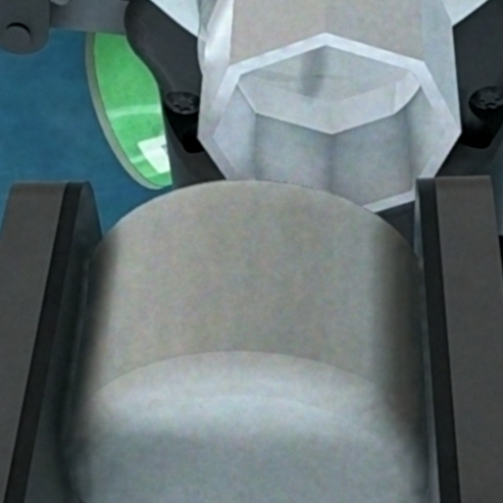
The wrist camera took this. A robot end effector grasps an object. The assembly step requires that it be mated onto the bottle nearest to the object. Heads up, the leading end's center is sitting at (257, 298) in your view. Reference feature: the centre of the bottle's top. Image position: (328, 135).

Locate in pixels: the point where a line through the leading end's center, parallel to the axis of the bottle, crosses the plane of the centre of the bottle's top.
(263, 162)
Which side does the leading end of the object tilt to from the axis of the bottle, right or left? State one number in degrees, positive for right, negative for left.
0
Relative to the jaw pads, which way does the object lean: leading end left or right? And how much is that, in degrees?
0°
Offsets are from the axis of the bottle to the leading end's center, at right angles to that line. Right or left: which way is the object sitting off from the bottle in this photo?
left
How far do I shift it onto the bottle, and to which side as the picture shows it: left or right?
6.6 mm to the right
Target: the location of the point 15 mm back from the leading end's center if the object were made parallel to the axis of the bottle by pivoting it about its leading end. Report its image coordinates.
(251, 428)
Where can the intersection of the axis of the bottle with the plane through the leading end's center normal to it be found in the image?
(328, 271)
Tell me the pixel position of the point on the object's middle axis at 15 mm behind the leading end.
(250, 428)
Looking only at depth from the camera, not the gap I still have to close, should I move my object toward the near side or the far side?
Toward the near side.
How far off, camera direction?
4.1 mm too far from the camera.
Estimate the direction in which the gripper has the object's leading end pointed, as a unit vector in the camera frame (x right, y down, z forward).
[0.02, -0.73, 0.69]
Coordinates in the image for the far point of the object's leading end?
(257, 400)
